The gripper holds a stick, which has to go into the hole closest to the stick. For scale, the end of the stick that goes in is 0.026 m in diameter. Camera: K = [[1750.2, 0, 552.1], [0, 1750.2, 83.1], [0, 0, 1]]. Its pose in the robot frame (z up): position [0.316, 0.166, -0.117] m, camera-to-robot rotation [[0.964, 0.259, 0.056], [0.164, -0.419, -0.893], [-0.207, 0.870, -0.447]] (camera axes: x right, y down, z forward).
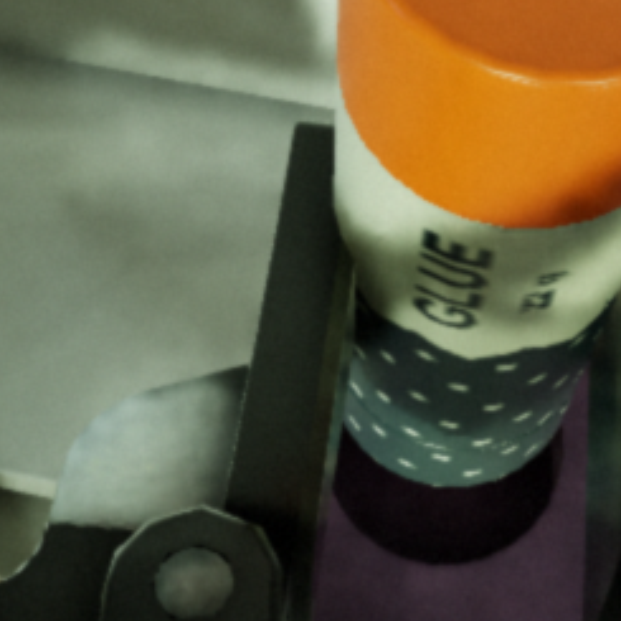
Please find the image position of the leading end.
x=452, y=367

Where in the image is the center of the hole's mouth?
x=444, y=443

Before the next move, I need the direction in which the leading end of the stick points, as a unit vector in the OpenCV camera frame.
[-0.11, 0.45, 0.89]

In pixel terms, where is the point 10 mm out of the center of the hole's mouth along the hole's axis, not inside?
x=448, y=420

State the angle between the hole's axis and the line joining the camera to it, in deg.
14 degrees

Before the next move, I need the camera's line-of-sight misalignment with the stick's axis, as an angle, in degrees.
18 degrees

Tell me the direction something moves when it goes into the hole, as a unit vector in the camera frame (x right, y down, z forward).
[-0.10, 0.44, 0.89]

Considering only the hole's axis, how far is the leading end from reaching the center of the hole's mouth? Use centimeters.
Hard to tell when looking along the axis: about 0.20 to 2.40 cm. A side view would settle it.

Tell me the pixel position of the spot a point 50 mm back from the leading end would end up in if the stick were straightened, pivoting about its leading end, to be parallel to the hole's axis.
x=480, y=187

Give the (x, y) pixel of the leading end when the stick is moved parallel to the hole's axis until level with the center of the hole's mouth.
x=445, y=411

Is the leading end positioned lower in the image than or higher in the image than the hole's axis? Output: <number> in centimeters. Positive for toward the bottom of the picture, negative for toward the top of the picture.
-0.38

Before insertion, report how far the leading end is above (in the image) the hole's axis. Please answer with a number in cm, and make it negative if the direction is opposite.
0.38

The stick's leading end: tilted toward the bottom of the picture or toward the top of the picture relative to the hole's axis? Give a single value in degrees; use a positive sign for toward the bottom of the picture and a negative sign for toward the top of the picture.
1

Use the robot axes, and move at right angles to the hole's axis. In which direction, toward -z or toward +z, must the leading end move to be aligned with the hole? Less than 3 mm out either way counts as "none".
+z

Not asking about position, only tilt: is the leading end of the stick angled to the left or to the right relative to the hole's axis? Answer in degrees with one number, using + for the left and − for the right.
1

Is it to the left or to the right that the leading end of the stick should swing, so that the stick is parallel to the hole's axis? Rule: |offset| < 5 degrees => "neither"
neither

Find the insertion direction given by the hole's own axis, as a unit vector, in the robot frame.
[0.07, -1.00, 0.00]

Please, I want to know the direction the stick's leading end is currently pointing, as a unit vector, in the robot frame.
[0.06, -1.00, 0.01]
